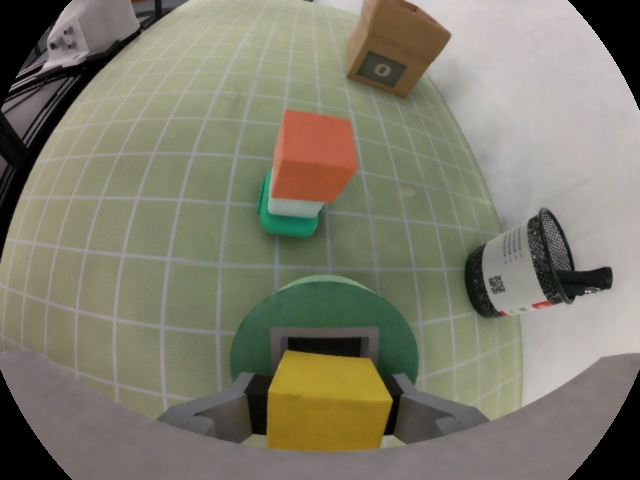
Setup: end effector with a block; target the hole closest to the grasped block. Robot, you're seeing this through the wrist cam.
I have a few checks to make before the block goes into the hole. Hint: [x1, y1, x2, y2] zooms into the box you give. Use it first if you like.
[230, 290, 400, 460]
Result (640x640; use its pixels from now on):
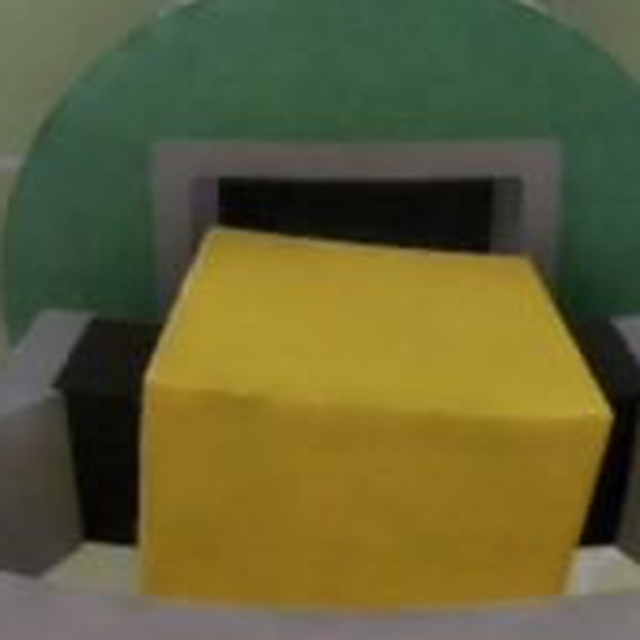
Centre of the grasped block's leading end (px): (350, 381)
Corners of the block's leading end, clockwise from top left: (208, 221), (530, 253), (477, 506), (187, 478)
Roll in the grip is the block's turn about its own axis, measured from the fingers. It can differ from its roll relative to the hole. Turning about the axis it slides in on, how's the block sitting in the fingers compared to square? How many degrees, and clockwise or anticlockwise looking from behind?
6 degrees clockwise
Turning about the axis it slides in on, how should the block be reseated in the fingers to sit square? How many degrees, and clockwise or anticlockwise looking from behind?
6 degrees anticlockwise
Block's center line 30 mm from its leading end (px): (347, 555)
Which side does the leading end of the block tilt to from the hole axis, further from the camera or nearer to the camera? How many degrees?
0°
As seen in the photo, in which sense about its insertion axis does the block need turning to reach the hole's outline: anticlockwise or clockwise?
anticlockwise
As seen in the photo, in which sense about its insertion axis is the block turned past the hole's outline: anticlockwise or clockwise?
clockwise
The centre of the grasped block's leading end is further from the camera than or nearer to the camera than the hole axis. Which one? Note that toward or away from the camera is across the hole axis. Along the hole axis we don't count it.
Further
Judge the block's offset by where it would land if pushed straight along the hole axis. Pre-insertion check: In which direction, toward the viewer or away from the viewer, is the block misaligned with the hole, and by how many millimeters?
Away from the viewer, 6.4 mm
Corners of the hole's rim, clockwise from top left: (187, 174), (525, 175), (506, 452), (200, 450)
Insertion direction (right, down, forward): [0.02, 0.09, 1.00]
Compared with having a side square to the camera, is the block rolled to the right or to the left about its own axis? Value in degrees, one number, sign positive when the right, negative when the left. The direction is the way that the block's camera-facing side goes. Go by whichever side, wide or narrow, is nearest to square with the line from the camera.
6
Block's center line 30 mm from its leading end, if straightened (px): (348, 557)
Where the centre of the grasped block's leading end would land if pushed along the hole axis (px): (350, 378)
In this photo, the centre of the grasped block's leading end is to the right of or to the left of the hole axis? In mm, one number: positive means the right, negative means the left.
-0.4
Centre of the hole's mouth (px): (354, 329)
